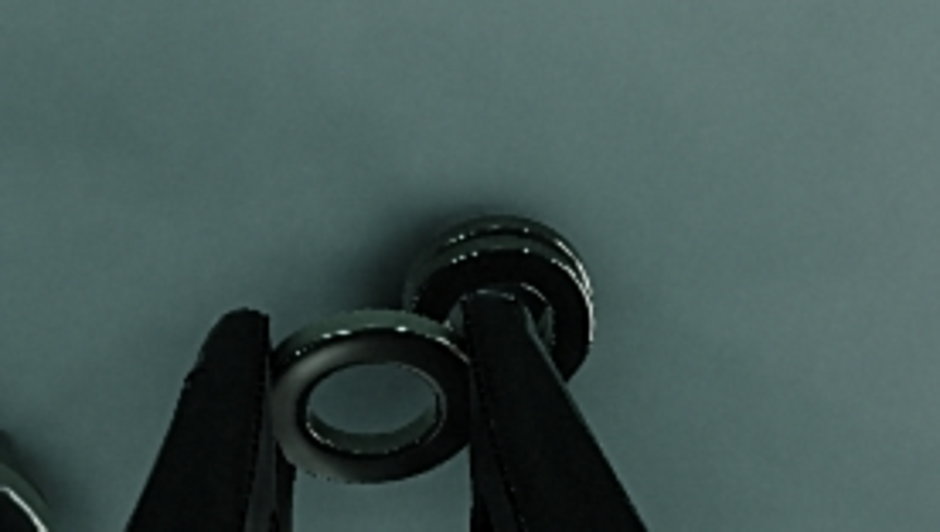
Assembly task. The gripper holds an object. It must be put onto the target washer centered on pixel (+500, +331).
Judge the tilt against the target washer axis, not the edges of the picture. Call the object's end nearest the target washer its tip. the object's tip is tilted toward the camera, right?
yes
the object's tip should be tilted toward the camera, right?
no
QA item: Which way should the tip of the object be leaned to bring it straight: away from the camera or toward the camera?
The tip should be leaned 11° away from the camera.
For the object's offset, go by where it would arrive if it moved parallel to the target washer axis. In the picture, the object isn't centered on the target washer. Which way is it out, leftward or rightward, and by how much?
Leftward, 12.7 mm
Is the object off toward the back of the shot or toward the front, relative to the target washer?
Toward the front
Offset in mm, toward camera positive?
10.0 mm
